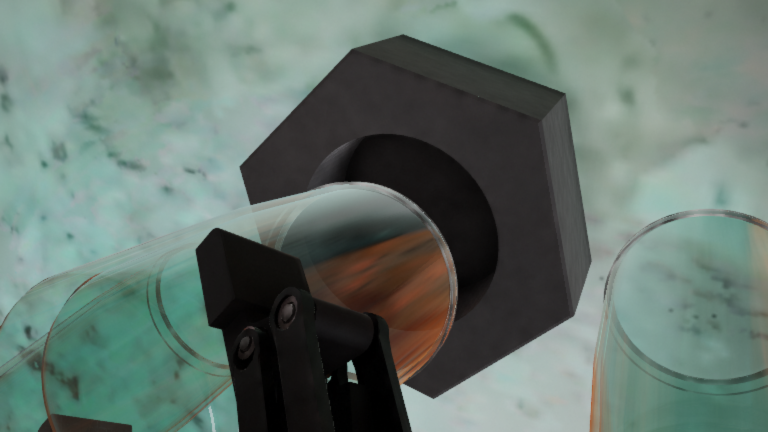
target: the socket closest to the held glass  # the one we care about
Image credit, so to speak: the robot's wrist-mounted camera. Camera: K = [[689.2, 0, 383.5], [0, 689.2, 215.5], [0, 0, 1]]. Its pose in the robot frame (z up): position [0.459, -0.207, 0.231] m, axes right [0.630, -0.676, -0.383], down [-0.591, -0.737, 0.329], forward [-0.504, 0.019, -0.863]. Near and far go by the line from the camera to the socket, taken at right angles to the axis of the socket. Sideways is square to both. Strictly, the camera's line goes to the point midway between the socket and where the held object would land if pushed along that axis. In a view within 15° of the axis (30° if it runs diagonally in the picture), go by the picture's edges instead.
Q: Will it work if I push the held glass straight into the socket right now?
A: No. Tilt the held glass's back end 8° down in the image and 8° away from the camera, pivoting on its leading end. Shift the held glass 0.28 cm up in the image and 1.50 cm towards the camera. Then guide it straight in.

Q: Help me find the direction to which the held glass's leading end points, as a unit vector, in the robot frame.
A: [-0.14, -0.15, -0.98]

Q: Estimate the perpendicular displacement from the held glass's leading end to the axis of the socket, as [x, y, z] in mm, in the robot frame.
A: [14.9, 3.4, 0.0]

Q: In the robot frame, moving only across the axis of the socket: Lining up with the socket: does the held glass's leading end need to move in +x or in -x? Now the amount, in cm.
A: +x, 1.49 cm
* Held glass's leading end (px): x=360, y=282
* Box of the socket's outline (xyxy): [302, 134, 498, 330]
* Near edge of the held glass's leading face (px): x=431, y=217
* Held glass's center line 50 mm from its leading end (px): x=277, y=326
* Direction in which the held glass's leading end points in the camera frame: [0.39, -0.13, 0.91]
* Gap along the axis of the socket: 0.98 cm
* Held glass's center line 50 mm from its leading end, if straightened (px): x=279, y=364
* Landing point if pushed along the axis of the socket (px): x=373, y=270
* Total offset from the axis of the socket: 1.53 cm
